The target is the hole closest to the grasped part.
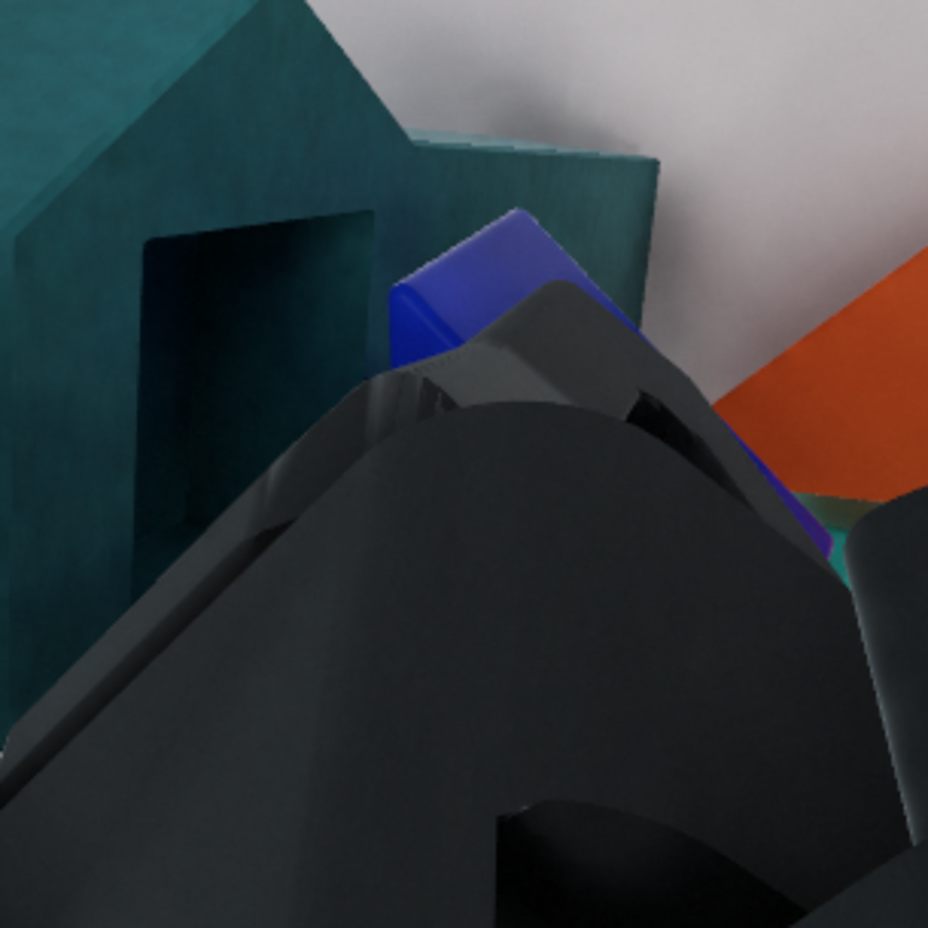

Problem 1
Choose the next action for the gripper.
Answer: Swing the grasped part's back end 7° toward the bottom of the picture and 6° toward the viewer, pivoting on its leading end. Turn it 6° clockwise, as seen from its back end. Move the grasped part 3.0 mm toward the bottom of the picture and 10.8 mm toward the viewer. Then push it straight in.

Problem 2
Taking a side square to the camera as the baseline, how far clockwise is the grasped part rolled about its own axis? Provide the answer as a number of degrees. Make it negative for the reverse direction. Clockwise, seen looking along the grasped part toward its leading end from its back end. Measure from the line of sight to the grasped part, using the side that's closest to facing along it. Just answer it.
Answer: -18
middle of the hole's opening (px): (261,422)
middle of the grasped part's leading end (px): (458,422)
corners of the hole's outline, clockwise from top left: (143,239), (375,208), (350,561), (128,670)
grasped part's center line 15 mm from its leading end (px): (654,436)
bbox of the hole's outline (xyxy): [128, 208, 375, 670]
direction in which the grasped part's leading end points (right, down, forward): [-0.96, -0.08, 0.28]
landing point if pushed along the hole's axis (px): (339,397)
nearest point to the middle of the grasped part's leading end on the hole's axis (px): (387,449)
